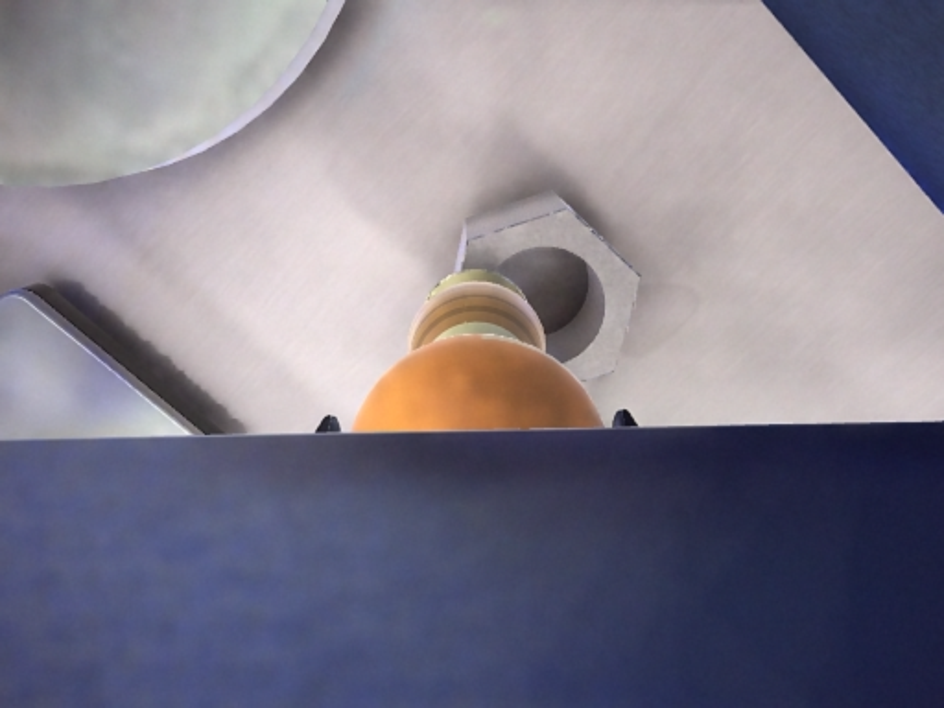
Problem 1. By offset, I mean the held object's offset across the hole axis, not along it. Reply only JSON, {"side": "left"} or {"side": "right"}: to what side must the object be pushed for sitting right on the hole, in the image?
{"side": "right"}
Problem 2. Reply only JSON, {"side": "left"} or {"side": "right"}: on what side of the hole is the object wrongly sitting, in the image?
{"side": "left"}
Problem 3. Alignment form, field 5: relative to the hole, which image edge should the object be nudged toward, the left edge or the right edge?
Right edge
